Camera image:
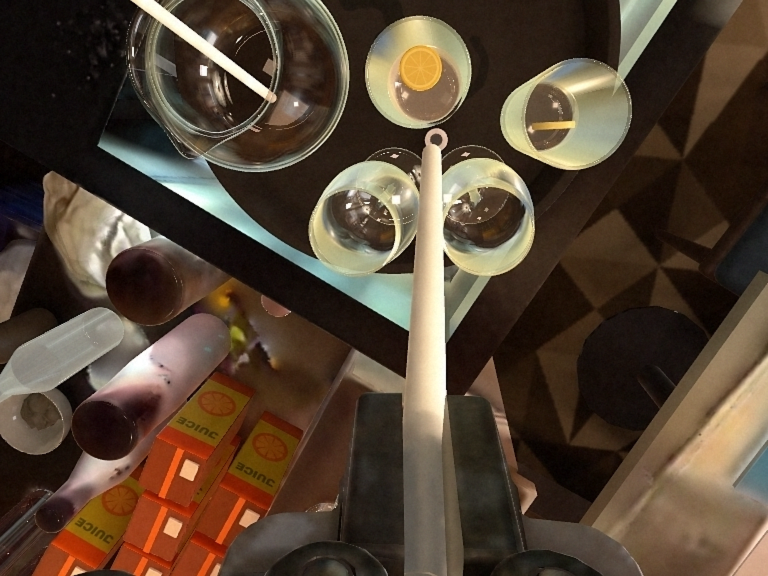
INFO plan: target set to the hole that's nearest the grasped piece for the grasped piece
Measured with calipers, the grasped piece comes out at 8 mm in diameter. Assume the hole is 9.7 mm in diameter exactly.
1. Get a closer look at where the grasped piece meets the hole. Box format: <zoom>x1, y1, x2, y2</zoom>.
<zoom>360, 100, 460, 200</zoom>
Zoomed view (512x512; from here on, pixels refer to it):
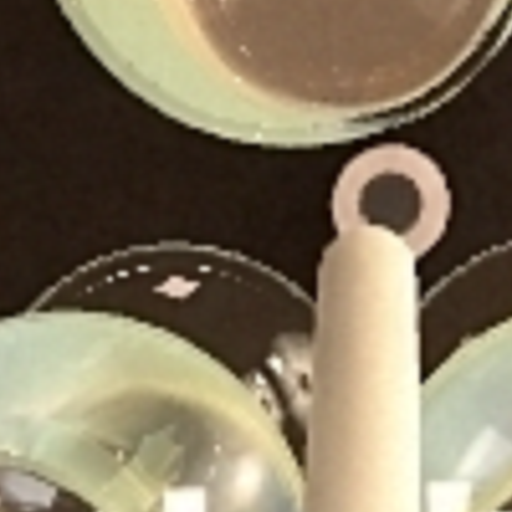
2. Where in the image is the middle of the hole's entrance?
[390, 205]
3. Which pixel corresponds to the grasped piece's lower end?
[367, 273]
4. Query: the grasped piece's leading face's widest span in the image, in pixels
95 px
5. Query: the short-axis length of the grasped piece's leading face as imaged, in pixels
92 px
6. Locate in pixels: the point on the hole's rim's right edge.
[423, 205]
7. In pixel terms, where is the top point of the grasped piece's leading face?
[368, 225]
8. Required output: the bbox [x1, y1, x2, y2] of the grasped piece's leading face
[320, 226, 415, 318]
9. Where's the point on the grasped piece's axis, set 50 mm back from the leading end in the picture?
[362, 481]
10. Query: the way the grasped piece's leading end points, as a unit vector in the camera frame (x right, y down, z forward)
[0.08, -0.49, 0.87]
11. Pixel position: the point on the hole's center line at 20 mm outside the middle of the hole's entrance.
[389, 208]
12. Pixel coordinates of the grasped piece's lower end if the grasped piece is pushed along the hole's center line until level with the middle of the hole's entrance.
[386, 215]
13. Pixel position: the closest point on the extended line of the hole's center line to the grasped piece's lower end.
[374, 254]
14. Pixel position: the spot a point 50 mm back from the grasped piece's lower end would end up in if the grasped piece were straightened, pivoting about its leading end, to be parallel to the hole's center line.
[357, 303]
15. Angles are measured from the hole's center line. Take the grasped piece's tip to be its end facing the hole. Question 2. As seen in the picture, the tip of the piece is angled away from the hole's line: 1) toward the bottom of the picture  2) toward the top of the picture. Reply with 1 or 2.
2
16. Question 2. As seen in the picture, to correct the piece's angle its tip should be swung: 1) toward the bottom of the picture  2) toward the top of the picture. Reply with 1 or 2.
1
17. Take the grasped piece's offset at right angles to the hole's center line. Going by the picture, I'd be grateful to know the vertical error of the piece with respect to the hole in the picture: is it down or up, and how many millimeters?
Down, 2 mm
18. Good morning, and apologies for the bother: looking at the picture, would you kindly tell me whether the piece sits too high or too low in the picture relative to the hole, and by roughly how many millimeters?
Too low, by 2 mm
